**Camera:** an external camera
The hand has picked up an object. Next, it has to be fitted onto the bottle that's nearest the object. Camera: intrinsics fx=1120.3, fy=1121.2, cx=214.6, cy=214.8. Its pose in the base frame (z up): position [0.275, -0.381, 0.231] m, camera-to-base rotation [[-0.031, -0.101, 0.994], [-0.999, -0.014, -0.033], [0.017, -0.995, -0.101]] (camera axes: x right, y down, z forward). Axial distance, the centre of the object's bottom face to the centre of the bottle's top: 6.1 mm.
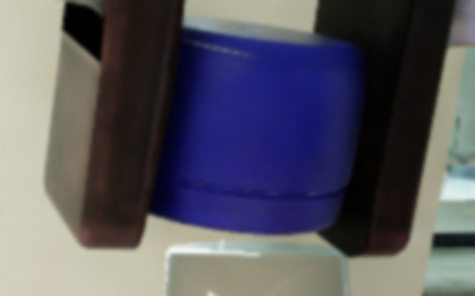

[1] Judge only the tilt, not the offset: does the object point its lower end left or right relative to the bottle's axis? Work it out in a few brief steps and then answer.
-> Lower end at (222, 203)
20 mm back along its center line: (246, 43)
If it were straight, that would be at (225, 41)
The difference has a component of 20.6 px right
At about 8.21 px/mm, that's 20.6 / 8.21 = 2.5 mm
Its top leans asin(2.5 / 20) = 7° that way, so its lower end points left
Answer: Left
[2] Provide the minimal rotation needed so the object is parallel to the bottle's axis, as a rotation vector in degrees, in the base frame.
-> [-7, 8, 0]
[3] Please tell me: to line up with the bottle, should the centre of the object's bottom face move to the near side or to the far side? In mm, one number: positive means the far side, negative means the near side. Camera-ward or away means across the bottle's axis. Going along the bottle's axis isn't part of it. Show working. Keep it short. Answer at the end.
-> Lower end at (222, 203), bottle at (258, 250)
Gap along the axis ≈ 6.1 mm
Pushed straight on, it lands at (222, 252)
Its miss has a component of 2.0 px to the near side
Scale that way ≈ 1.05 px/mm
Offset = 2.0 / 1.05 = 1.9 mm
Answer: 1.9
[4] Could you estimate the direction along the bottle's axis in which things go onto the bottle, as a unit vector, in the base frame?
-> [0.00, 0.00, -1.00]
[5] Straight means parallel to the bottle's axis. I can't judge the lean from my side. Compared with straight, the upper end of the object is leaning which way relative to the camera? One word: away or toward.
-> toward
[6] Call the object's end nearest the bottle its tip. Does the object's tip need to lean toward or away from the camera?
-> It needs to lean toward the camera.
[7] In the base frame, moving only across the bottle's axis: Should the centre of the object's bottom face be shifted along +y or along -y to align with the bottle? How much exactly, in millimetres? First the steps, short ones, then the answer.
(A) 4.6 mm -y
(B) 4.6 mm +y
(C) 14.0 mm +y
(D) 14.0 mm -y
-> Move right ≈ 4.5 mm, along [-0.06, -1.00, 0.00]
Move to the far side ≈ 1.9 mm, along [1.00, -0.06, 0.00]
y: 4.5 × -1.0 + 1.9 × -0.06 = -4.6 mm
Answer: A
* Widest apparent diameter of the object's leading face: 229 px
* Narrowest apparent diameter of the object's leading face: 52 px
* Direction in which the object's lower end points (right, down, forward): [-0.14, 0.96, 0.24]
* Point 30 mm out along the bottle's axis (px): (263, 11)
